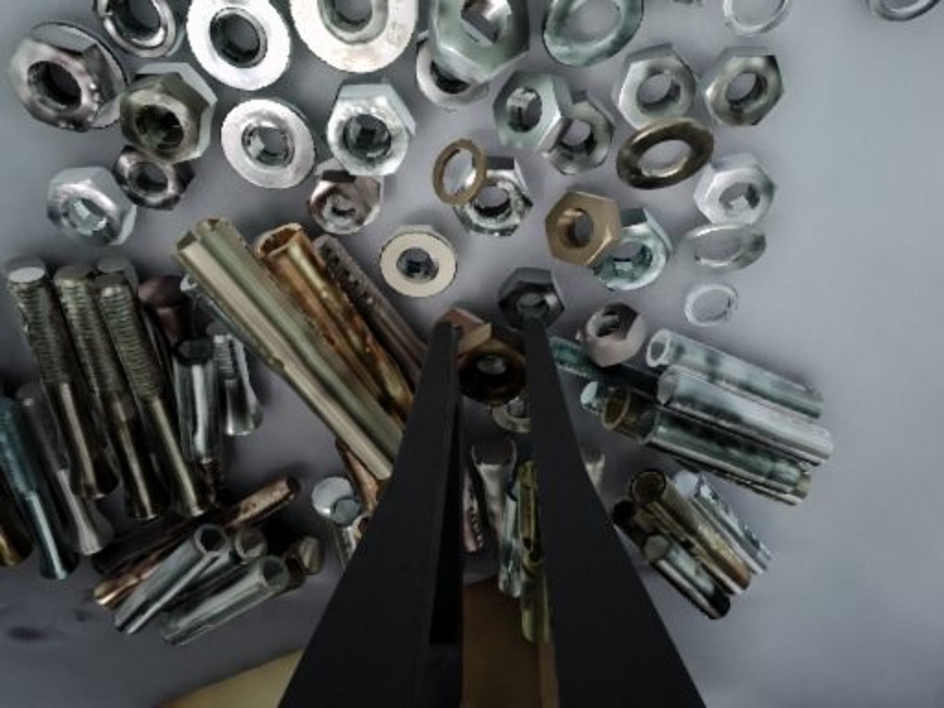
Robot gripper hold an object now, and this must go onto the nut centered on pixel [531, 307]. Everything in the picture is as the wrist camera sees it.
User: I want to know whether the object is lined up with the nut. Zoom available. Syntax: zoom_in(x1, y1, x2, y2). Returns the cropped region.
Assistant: zoom_in(400, 230, 630, 460)
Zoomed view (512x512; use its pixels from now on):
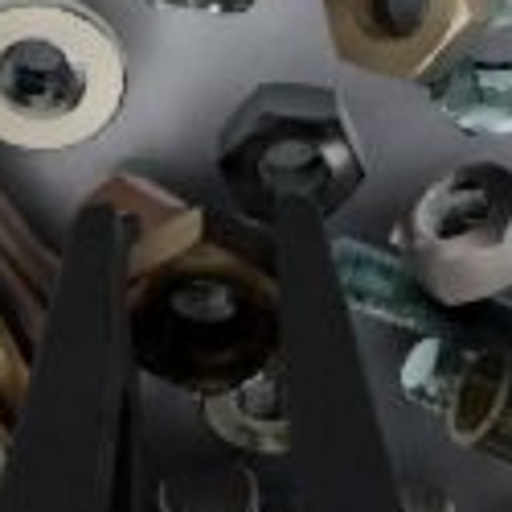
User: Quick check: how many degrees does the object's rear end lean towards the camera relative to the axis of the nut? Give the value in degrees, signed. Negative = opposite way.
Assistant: 9
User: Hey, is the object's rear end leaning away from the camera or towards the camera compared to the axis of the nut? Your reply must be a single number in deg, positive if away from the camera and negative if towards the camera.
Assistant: -9
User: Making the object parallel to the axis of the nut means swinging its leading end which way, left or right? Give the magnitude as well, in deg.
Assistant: 0°
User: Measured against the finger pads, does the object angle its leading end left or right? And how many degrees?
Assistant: 1° left
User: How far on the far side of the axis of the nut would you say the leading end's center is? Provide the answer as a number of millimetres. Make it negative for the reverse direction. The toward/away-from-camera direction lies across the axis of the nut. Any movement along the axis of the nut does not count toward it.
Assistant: 5.7
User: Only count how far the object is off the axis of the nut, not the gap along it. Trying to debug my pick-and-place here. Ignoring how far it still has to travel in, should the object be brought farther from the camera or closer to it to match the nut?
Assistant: Closer
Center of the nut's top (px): (292, 173)
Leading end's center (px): (207, 282)
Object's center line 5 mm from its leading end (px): (206, 311)
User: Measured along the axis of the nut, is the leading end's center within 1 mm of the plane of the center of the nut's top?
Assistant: No
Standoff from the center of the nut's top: 8.7 mm
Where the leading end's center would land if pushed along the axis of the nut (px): (206, 224)
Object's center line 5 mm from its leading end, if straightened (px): (207, 317)
